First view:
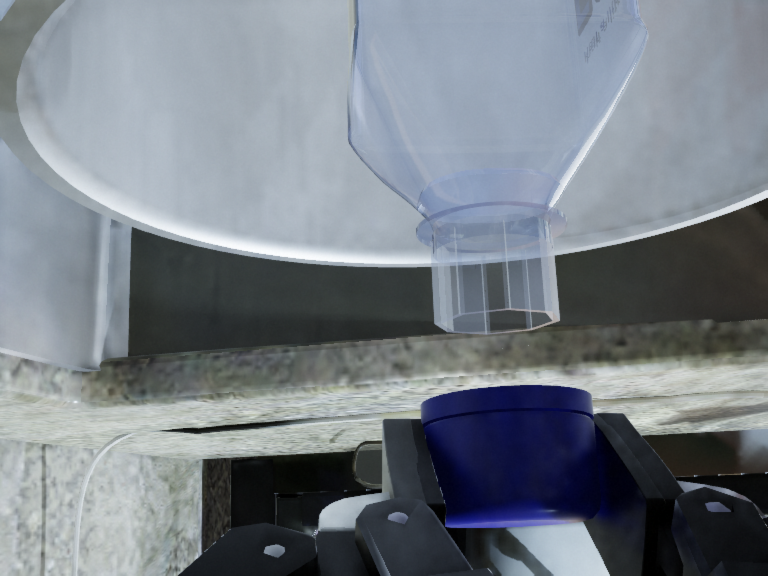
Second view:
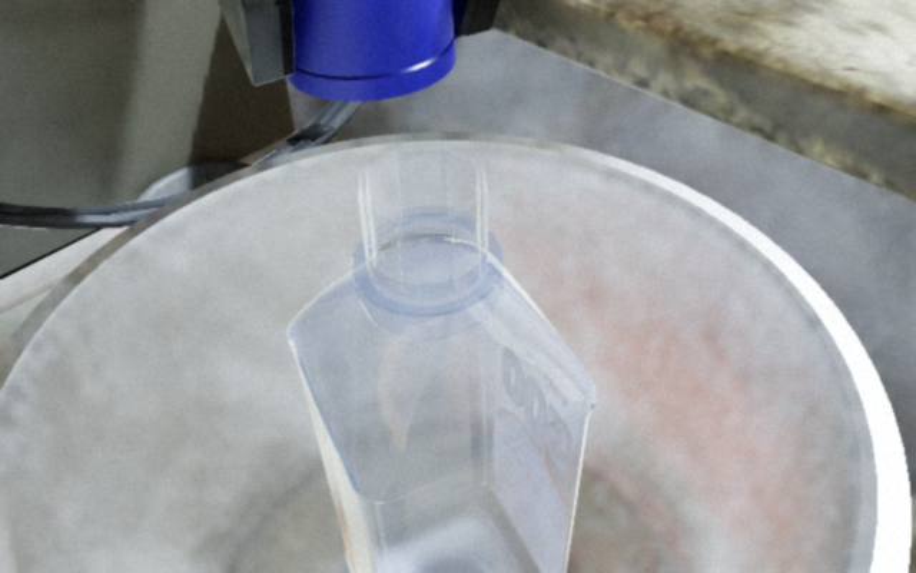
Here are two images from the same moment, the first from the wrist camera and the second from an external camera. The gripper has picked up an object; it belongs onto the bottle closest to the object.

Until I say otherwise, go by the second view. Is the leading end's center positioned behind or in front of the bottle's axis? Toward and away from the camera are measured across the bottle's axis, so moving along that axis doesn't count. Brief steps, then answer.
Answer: The second view: leading end at [371, 62], bottle at [422, 181]
The first view: leading end at [505, 402], bottle at [497, 322]
Let g be the gap along the axis, d the offset away from the second view's camera, and s the offset to the right in the second view
s ≈ -7.5 mm
In the second view it looks 22.6 mm out along the axis: 0.82 g + 0.57 d + 0.02 s = 22.6
In the first view it looks 14.8 mm out along the axis: 0.98 g - 0.18 d + 0.11 s = 14.8
Solving: g = 18.4 mm, d = 13.4 mm
Final answer: behind
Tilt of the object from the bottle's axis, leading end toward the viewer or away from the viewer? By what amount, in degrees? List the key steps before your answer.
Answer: Leading end at [371, 62]
10 mm back along its center line: [364, 9]
If it were straight, that would be at [365, 10]
The difference has a component of 1.2 px away from the viewer
At about 2.3 px/mm, that's 1.2 / 2.3 = 0.5 mm
Its tail end leans asin(0.5 / 10) = 3° that way, so its leading end points toward the viewer
Final answer: toward, 3°
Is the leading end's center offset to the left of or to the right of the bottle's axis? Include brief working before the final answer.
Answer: Leading end at [371, 62], bottle at [422, 181]
Gap along the axis ≈ 18.4 mm
Pushed straight on, it lands at [381, 146]
Its miss has a component of 37.8 px to the left
Scale that way ≈ 5.06 px/mm
Offset = 37.8 / 5.06 = 7.5 mm
Final answer: left
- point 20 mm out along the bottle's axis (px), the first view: [504, 419]
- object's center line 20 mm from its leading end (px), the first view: [513, 512]
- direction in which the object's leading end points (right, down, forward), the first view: [-0.03, -0.95, 0.31]
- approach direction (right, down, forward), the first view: [-0.03, -0.97, 0.25]
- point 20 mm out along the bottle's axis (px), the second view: [415, 86]
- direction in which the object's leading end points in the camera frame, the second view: [0.06, 0.76, 0.64]
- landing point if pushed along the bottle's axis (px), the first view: [498, 306]
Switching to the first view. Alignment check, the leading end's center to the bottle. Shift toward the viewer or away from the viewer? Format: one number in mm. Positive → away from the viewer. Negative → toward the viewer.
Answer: +15.3
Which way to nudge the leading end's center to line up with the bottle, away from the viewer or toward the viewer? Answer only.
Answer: away
